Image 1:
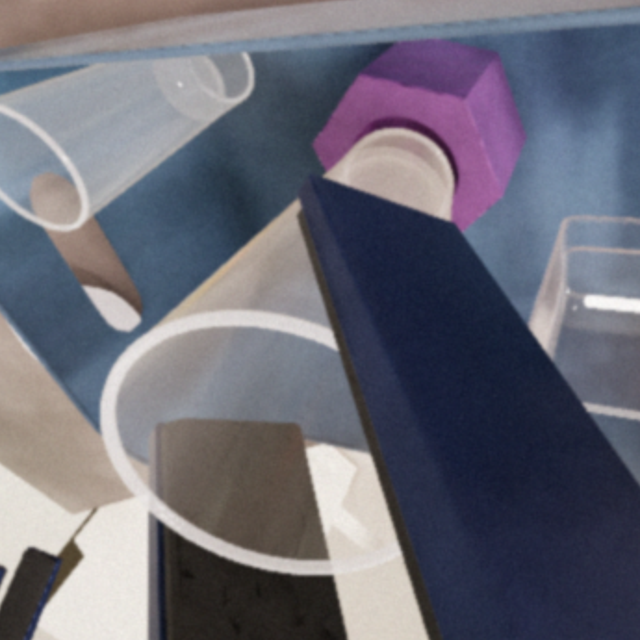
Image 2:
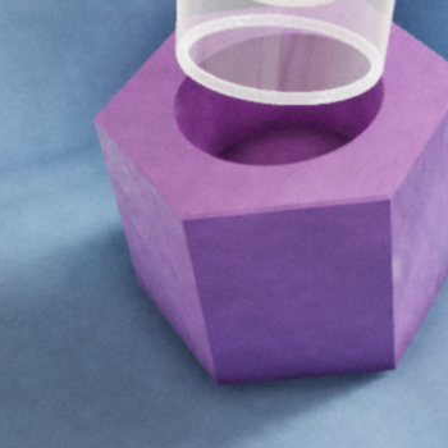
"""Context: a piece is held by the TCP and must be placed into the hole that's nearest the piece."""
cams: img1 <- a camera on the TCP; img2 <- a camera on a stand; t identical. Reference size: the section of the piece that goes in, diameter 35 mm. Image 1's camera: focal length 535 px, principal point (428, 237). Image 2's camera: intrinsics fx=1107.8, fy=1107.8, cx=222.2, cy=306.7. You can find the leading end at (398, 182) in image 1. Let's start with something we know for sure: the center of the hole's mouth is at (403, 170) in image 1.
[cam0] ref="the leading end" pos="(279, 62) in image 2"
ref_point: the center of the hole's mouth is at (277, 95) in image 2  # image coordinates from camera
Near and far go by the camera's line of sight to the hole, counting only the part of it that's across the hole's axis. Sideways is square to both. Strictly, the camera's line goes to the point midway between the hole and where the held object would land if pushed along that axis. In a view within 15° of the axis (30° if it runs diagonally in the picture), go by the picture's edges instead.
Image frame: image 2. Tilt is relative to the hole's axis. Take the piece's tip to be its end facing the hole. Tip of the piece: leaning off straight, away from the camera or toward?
Toward

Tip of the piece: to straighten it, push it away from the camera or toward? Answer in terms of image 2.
Away

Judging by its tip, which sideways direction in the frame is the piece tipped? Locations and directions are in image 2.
Left

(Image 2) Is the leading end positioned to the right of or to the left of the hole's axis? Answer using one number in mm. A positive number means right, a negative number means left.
0.8

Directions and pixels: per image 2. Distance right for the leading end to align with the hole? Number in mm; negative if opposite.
-0.8
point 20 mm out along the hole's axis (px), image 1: (378, 203)
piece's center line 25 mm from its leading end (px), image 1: (383, 215)
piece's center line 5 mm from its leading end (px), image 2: (281, 33)
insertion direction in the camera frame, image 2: [0.13, 0.66, 0.74]
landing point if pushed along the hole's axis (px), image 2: (282, 96)
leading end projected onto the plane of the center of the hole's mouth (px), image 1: (405, 171)
